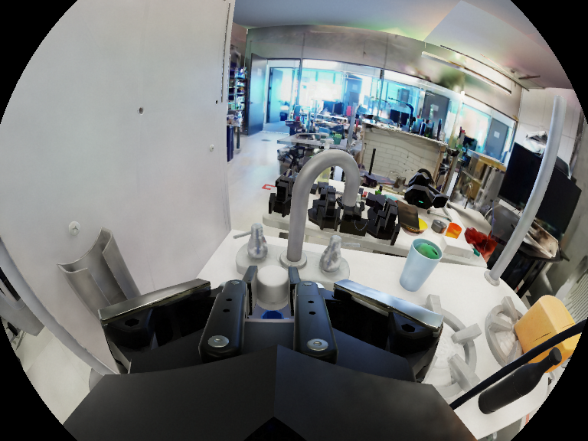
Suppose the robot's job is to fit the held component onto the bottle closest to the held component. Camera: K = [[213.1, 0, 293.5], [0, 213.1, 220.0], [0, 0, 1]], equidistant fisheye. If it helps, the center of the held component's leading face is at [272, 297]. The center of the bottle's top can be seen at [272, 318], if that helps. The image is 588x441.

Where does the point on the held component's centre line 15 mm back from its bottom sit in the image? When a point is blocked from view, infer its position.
[272, 283]
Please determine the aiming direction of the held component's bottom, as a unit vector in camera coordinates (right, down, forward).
[-0.08, 0.88, 0.47]
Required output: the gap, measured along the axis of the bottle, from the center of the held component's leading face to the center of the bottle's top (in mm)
29
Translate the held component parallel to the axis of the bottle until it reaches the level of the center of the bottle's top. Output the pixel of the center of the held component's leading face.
[272, 317]
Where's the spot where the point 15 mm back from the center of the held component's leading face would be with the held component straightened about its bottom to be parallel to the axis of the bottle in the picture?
[272, 284]
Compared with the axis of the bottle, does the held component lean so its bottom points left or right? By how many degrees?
0 deg
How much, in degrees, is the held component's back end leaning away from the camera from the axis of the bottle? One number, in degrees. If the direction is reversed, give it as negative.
+3
